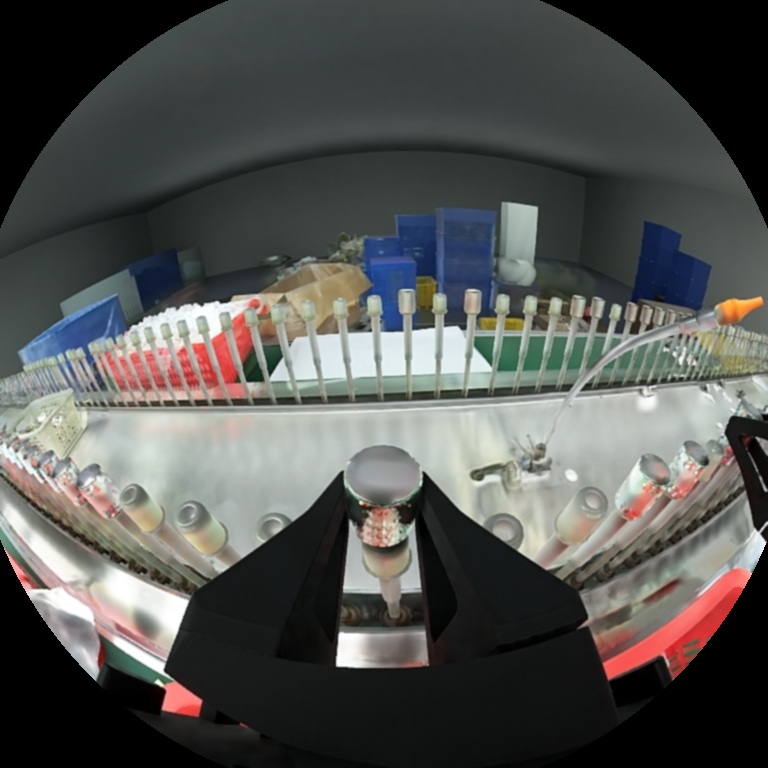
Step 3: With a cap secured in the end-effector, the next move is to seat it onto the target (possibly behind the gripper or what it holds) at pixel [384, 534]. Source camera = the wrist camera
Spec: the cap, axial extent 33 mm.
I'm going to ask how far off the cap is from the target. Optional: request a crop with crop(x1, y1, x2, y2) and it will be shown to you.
crop(310, 440, 450, 580)
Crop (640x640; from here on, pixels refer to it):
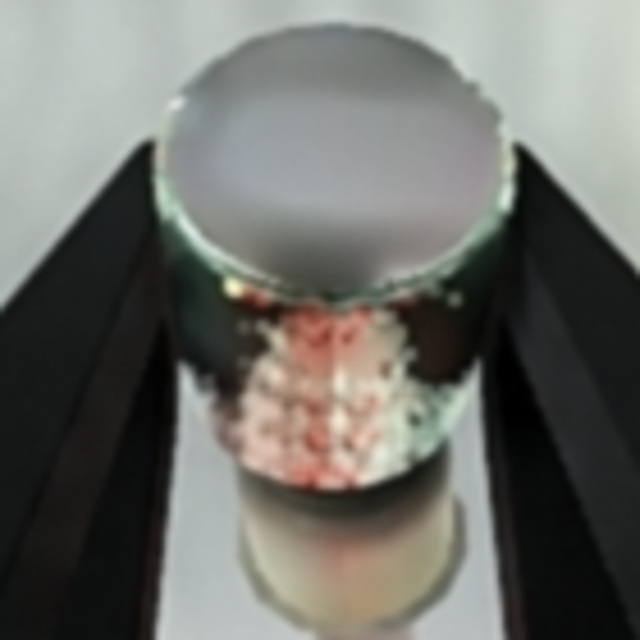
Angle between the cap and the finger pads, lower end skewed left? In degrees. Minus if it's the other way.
-0.3
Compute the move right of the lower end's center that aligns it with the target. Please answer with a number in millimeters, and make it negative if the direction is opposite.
0.1
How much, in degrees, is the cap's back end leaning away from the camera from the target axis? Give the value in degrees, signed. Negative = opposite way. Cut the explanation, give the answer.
-1.3
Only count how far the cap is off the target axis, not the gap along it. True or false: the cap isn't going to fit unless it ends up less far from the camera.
True
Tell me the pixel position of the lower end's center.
[328, 359]
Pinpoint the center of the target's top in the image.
[338, 432]
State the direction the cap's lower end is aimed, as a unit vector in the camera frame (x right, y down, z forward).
[-0.02, 0.81, 0.58]
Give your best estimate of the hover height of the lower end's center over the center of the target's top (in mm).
5.6 mm
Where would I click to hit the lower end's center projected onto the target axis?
[335, 405]
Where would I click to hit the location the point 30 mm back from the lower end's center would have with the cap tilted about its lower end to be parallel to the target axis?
[305, 161]
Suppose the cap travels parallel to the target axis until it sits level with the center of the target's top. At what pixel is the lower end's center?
[332, 387]
